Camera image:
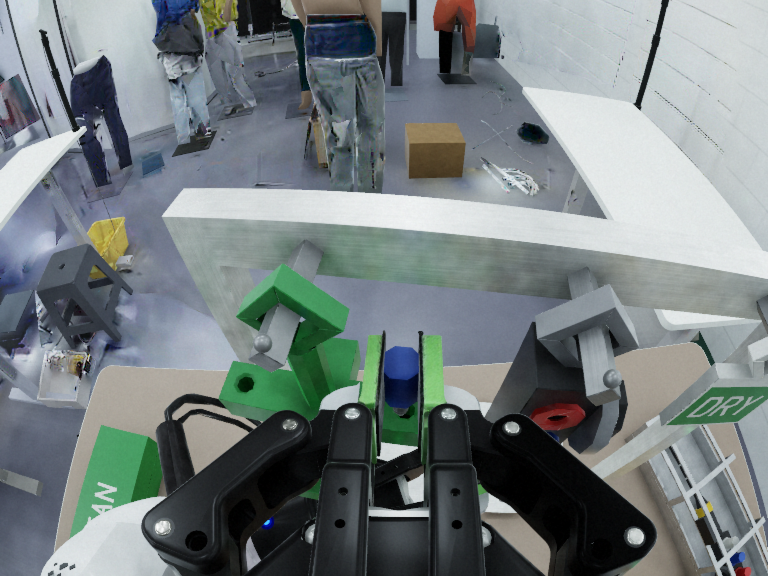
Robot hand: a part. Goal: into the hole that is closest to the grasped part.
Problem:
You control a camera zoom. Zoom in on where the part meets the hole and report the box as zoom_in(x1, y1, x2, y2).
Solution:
zoom_in(340, 370, 440, 470)
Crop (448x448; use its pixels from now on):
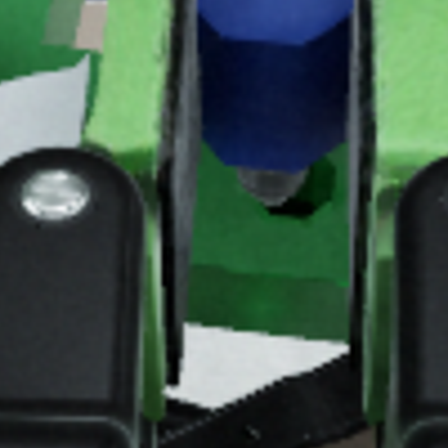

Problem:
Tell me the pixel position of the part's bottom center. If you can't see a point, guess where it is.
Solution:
(271,189)

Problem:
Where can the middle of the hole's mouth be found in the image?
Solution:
(293,173)

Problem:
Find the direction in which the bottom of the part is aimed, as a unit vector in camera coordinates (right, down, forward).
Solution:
[0.03, 0.74, 0.67]

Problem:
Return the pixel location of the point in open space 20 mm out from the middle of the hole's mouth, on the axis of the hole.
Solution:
(298,93)

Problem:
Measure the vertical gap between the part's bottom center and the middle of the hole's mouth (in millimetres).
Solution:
11

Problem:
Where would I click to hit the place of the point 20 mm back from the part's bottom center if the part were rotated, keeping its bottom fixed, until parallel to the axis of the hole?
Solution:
(274,105)

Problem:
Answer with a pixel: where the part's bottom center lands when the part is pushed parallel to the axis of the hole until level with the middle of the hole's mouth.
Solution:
(270,230)

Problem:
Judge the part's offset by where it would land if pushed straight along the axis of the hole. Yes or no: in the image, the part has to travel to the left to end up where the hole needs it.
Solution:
No

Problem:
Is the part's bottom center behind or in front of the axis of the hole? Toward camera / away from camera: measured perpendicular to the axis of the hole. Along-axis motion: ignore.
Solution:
in front

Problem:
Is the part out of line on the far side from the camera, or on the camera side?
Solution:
On the camera side, 7 mm.

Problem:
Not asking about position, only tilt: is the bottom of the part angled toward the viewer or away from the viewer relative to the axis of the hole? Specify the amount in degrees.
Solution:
7° toward

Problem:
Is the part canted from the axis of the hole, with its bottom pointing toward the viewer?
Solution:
yes
